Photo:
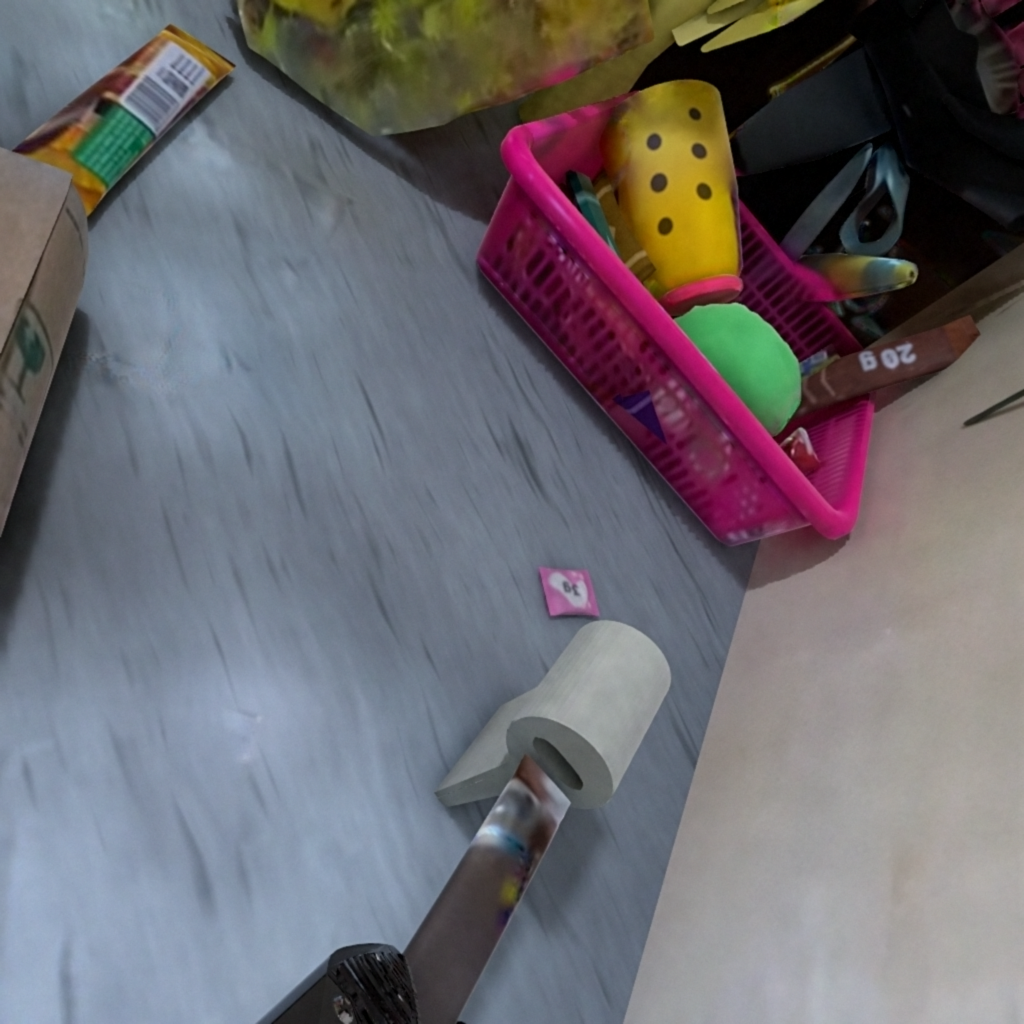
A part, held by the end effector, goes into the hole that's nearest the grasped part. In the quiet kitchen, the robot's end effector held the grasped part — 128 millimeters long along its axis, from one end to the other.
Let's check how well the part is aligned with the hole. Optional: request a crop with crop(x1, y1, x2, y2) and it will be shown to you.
crop(310, 634, 700, 1024)
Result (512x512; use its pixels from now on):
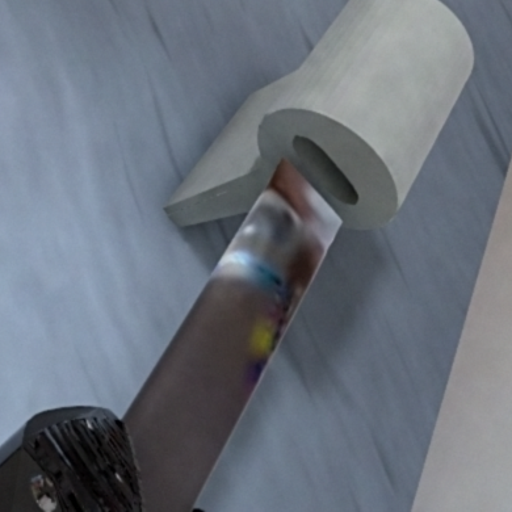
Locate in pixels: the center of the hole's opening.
(325, 170)
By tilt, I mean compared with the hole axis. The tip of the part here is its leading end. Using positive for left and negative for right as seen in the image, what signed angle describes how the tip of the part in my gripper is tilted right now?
2°
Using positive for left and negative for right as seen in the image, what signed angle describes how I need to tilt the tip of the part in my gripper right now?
-2°
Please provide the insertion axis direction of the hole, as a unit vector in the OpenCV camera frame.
[0.50, -0.46, 0.73]
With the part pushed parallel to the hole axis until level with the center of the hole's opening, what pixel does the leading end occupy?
(319, 179)
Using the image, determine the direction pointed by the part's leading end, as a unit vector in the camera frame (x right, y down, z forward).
[0.47, -0.48, 0.74]
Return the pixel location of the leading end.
(313, 188)
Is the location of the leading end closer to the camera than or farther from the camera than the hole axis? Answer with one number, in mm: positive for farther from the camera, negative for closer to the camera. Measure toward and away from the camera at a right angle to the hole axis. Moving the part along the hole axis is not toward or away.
4.5
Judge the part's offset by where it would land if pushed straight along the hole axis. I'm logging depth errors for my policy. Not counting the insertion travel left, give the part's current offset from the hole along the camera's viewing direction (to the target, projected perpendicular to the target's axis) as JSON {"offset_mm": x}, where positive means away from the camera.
{"offset_mm": 4.5}
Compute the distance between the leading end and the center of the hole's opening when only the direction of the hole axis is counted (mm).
3.2 mm
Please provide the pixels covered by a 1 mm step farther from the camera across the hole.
2.4
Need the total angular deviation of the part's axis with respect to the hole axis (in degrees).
2°
